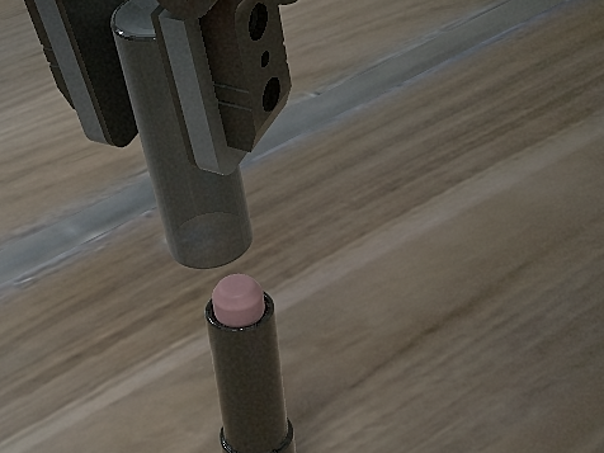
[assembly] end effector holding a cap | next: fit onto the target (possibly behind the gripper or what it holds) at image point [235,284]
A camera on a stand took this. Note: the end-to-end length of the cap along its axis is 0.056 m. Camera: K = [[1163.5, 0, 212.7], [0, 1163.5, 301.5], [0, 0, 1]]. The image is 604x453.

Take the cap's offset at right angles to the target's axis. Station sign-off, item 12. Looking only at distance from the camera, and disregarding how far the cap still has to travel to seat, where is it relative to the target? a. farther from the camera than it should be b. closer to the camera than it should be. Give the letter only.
b
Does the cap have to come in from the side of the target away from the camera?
No
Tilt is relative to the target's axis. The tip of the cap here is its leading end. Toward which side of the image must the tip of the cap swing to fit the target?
Left
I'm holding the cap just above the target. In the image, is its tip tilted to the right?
Yes
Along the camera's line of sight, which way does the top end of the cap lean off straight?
Toward the camera
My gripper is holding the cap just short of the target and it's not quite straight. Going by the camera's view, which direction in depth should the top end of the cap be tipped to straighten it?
Away from the camera
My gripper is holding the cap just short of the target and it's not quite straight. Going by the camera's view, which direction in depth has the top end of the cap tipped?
Toward the camera
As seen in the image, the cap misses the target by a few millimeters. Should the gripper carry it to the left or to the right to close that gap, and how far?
To the right, 4.1 mm
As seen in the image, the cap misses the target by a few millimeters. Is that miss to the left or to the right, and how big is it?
To the left, 4.1 mm
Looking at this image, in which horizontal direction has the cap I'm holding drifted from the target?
To the left.
